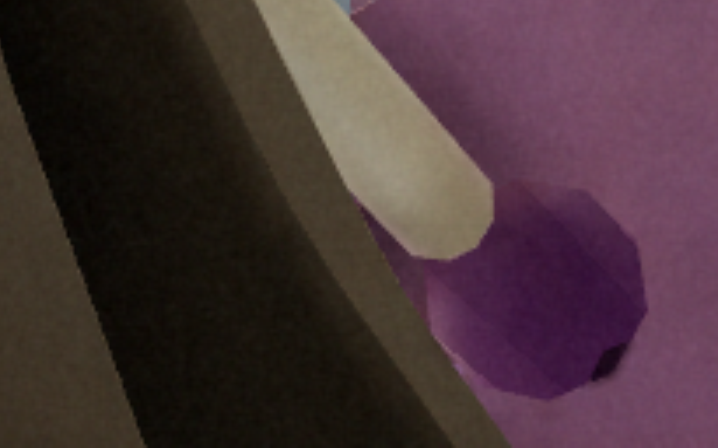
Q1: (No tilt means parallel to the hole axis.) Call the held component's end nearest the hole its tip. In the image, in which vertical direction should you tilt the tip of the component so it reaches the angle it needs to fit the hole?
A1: Up
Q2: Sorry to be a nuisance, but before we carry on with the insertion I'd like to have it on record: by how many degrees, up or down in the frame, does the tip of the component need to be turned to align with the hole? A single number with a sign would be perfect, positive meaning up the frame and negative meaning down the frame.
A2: +11°
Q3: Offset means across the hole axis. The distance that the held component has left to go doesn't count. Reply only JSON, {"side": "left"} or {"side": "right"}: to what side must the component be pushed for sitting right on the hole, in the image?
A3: {"side": "right"}
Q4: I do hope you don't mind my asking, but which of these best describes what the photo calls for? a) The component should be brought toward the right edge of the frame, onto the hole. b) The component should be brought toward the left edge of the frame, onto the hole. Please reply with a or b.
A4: a
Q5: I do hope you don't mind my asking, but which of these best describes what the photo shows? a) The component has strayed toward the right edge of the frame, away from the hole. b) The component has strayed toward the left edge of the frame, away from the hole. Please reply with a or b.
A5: b
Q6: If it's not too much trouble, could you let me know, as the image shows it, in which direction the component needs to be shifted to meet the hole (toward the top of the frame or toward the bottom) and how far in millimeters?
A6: Toward the bottom of the frame, 1.8 mm
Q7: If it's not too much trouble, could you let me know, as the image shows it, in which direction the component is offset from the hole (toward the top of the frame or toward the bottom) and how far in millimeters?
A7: Toward the top of the frame, 1.8 mm
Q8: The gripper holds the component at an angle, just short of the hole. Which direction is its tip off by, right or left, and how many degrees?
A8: Right, 5 degrees
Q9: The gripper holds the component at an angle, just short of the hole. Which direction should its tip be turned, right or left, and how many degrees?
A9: Left, 5 degrees
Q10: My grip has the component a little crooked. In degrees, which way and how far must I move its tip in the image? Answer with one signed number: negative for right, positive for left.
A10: 5°
